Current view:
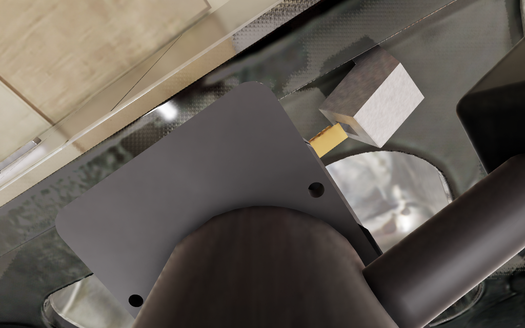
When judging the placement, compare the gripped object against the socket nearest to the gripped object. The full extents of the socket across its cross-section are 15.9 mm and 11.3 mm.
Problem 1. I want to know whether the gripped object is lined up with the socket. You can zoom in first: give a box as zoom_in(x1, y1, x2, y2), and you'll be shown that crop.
zoom_in(300, 90, 400, 190)
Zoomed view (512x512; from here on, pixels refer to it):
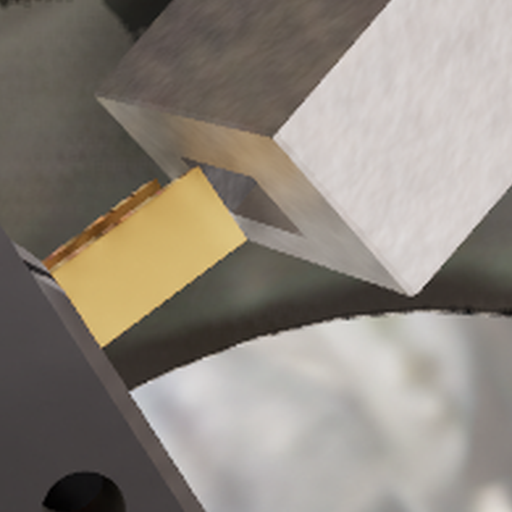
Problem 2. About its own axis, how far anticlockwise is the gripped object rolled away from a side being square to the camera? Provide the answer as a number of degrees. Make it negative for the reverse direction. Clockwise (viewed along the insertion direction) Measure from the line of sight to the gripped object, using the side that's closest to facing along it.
-9.6
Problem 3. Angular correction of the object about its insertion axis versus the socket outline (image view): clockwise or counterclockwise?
clockwise
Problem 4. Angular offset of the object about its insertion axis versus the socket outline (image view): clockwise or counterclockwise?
counterclockwise
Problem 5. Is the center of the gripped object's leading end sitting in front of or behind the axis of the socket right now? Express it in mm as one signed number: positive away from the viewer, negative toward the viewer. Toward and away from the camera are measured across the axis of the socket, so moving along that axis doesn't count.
0
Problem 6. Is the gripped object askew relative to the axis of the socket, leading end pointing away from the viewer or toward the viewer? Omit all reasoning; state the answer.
Away
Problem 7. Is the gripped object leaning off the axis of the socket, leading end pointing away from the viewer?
Yes
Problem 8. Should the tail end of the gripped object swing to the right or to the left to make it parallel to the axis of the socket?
Right
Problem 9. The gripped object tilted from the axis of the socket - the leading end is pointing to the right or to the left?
Right
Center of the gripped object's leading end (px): (196, 209)
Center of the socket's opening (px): (241, 196)
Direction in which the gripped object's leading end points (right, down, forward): [0.80, -0.59, 0.13]
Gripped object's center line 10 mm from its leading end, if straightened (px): (142, 271)
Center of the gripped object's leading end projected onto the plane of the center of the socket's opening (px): (221, 180)
